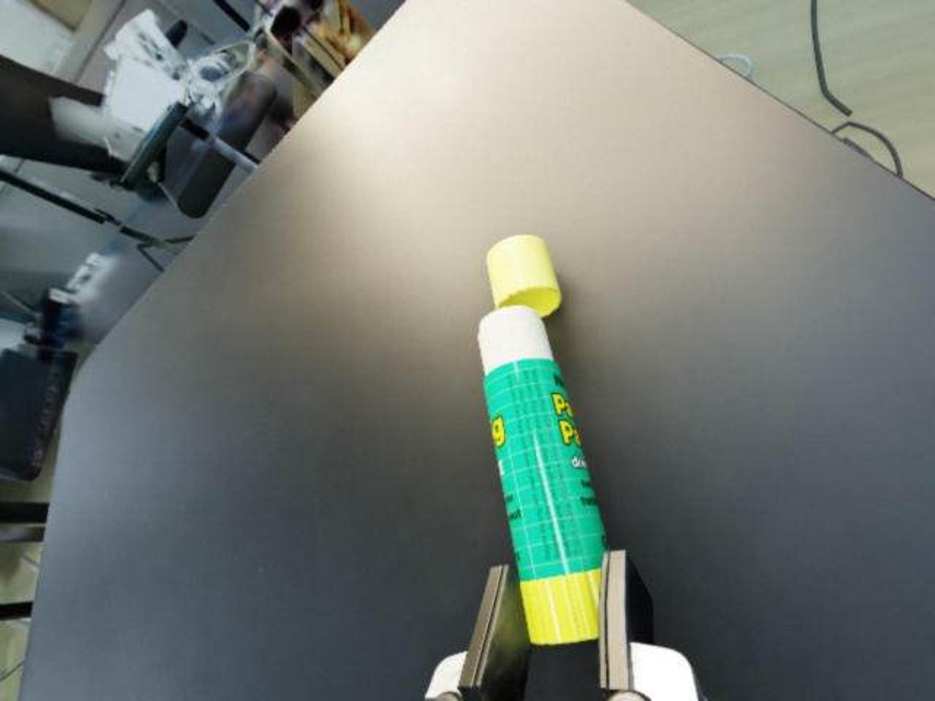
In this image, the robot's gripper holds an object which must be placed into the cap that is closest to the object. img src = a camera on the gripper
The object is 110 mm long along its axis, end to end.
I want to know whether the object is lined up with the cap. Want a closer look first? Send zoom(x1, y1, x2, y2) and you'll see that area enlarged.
zoom(330, 220, 710, 600)
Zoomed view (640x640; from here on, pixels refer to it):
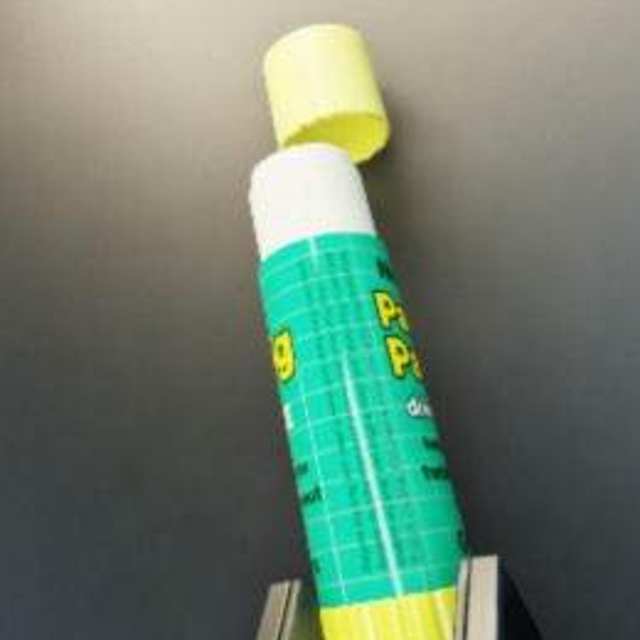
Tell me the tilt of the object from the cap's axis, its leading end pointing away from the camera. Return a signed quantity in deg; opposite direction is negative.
1
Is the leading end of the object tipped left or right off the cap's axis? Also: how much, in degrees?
Left, 1°
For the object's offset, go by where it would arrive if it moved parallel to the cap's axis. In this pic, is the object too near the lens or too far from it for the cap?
Too near
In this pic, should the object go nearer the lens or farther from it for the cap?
Farther
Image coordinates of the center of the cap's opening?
[335, 143]
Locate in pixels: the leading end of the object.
[300, 171]
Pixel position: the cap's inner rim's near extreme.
[329, 116]
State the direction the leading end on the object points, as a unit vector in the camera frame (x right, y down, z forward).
[-0.15, -0.87, 0.46]
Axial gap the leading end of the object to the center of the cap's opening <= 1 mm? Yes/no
No
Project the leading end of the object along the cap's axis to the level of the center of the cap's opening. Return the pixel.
[289, 119]
